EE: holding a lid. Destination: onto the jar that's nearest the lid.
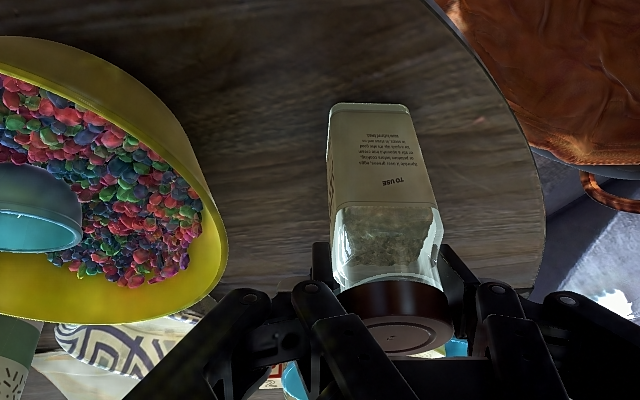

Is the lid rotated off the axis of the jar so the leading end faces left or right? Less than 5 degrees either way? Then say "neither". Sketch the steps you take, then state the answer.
Leading end at (387, 306)
10 mm back along its center line: (390, 332)
If it were straight, that would be at (391, 331)
The difference has a component of 1.0 px left
At about 2.78 px/mm, that's 1.0 / 2.78 = 0.4 mm
Its tail end leans asin(0.4 / 10) = 2° that way, so its leading end points right
Answer: neither
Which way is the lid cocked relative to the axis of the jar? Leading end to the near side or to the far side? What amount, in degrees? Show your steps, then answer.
Leading end at (387, 306)
10 mm back along its center line: (390, 332)
If it were straight, that would be at (391, 331)
The difference has a component of 0.8 px to the far side
At about 1.17 px/mm, that's 0.8 / 1.17 = 0.7 mm
Its tail end leans asin(0.7 / 10) = 4° that way, so its leading end points to the near side
Answer: 4 degrees to the near side
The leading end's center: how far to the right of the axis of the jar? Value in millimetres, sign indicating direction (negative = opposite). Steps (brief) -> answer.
Leading end at (387, 306), jar at (391, 299)
Gap along the axis ≈ 2.1 mm
Pushed straight on, it lands at (386, 301)
Its miss has a component of 5.4 px left
Scale that way ≈ 2.64 px/mm
Offset = 5.4 / 2.64 = 2.0 mm
Answer: -2.0
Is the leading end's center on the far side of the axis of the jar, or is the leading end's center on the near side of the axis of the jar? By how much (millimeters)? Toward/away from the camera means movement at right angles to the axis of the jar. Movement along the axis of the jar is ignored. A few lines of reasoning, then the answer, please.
Leading end at (387, 306), jar at (391, 299)
Gap along the axis ≈ 2.1 mm
Pushed straight on, it lands at (386, 301)
Its miss has a component of 0.9 px to the far side
Scale that way ≈ 1.27 px/mm
Offset = 0.9 / 1.27 = 0.7 mm
Answer: 0.7 mm to the far side
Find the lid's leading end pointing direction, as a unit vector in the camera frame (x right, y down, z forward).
[0.00, -0.78, 0.62]
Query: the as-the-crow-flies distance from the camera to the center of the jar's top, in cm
15.9 cm
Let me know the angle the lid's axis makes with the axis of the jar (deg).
4
